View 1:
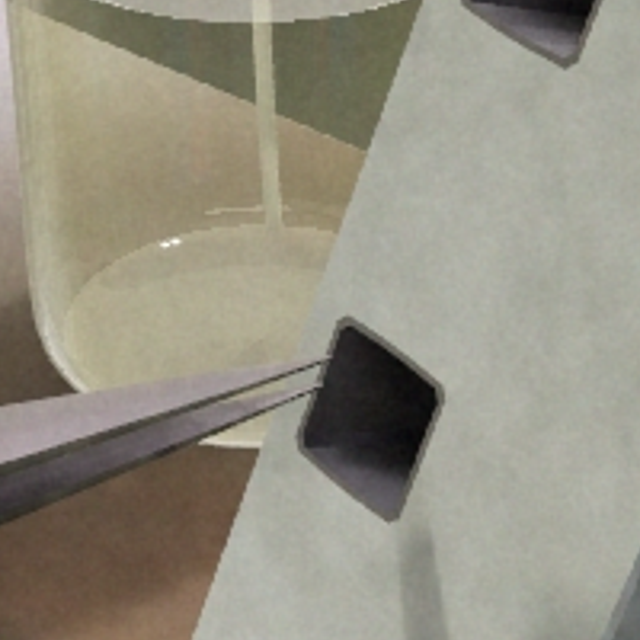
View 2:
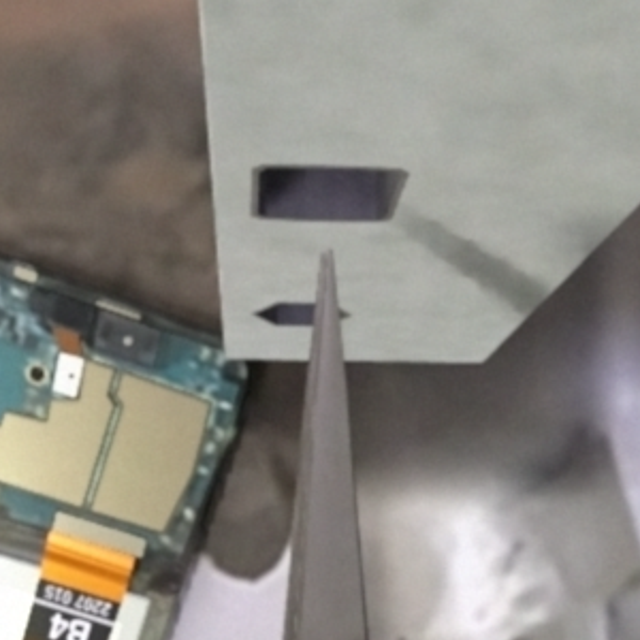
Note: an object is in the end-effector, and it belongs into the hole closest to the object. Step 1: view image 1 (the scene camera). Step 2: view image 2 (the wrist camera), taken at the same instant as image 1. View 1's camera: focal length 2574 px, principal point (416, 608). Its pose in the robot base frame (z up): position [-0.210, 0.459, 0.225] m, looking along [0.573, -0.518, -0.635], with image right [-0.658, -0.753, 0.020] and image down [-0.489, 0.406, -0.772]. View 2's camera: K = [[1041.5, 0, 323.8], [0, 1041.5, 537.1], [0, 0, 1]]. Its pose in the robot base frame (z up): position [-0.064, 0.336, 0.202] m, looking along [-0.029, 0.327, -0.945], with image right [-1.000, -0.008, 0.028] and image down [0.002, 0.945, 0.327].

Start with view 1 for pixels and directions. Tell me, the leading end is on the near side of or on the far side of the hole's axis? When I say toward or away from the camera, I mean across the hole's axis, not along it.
near side
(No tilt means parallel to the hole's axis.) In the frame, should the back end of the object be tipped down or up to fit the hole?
up
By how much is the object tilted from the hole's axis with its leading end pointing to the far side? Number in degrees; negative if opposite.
-6
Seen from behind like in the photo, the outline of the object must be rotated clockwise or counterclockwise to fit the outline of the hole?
counterclockwise
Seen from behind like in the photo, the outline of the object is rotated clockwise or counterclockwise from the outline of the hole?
clockwise
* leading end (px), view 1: (325, 371)
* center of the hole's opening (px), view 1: (368, 418)
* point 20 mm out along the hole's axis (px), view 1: (200, 424)
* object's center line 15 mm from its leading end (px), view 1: (187, 410)
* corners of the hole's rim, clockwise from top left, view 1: (345, 318), (442, 391), (391, 520), (298, 445)
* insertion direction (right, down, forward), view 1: [0.69, -0.08, 0.72]
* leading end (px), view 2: (326, 250)
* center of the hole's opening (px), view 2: (325, 195)
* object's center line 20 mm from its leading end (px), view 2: (325, 462)
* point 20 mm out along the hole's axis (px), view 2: (326, 394)
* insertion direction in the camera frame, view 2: [0.00, -1.00, 0.06]
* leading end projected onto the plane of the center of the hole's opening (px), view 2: (326, 176)
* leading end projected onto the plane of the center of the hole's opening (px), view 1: (383, 370)
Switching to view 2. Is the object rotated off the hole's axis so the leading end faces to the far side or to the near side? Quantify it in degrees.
13 deg to the near side
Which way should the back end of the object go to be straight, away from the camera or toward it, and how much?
Toward the camera, 13 degrees.
